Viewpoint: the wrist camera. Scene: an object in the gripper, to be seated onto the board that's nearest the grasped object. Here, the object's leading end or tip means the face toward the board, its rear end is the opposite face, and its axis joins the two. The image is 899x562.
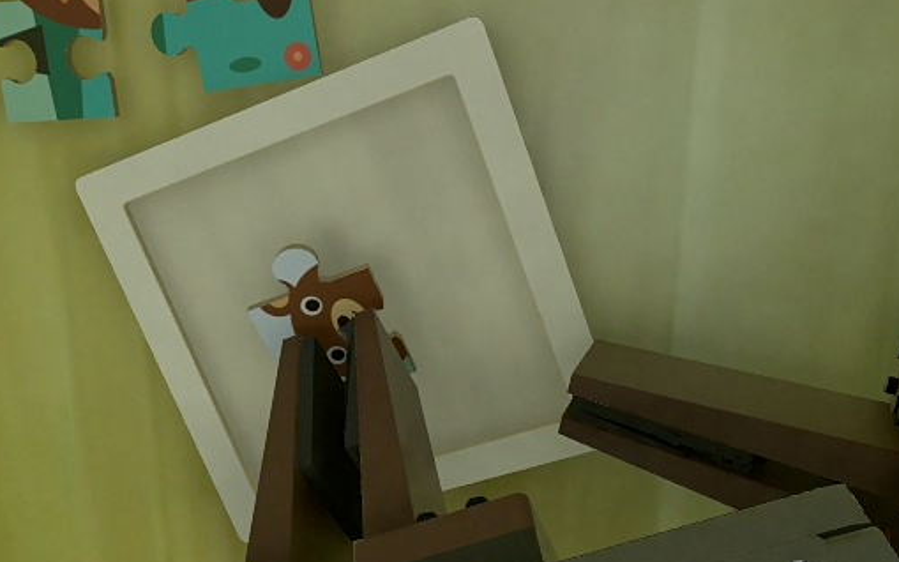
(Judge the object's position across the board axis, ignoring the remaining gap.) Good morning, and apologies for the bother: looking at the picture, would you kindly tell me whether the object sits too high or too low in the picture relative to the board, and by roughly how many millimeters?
Too low, by 0.9 mm
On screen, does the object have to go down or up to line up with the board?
Up
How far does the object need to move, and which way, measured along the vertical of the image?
0.9 mm toward the top
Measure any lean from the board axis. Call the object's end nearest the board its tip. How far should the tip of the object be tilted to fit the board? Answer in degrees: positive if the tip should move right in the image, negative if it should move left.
+9°
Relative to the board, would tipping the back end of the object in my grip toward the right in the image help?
No
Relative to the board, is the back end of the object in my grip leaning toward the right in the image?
Yes
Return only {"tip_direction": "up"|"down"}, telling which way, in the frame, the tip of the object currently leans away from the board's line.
{"tip_direction": "up"}
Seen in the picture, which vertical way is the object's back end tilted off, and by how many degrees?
Down, 12°
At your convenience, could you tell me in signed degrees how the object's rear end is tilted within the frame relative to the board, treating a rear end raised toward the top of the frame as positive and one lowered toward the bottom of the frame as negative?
-12°
